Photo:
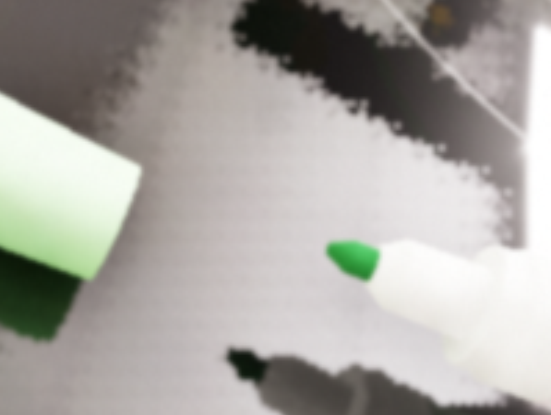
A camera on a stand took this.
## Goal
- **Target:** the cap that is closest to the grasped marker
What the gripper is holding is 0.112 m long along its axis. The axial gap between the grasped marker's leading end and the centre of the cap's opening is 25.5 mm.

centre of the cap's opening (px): x=114, y=223
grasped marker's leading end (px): x=327, y=247
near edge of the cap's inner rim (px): x=119, y=227
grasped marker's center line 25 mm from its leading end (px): x=517, y=321
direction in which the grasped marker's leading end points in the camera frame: [-0.93, -0.36, 0.05]
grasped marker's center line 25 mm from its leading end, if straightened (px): x=507, y=328
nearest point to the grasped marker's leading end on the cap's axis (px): x=297, y=305

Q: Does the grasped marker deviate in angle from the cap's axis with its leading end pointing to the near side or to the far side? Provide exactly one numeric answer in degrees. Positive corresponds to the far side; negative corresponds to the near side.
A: 4

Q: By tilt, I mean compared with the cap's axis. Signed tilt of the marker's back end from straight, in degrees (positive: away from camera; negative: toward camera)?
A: -4°

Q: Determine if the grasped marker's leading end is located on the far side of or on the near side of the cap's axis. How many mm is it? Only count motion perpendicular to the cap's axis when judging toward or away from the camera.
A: Hard to tell from this view: probably between 10 mm to the near side and 5 mm to the far side. A closer look or another angle would help.

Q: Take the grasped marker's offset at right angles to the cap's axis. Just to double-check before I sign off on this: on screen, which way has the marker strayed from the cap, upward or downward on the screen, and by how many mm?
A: Upward, 8 mm

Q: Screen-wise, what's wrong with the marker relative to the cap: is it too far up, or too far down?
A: It's too far up on the screen.
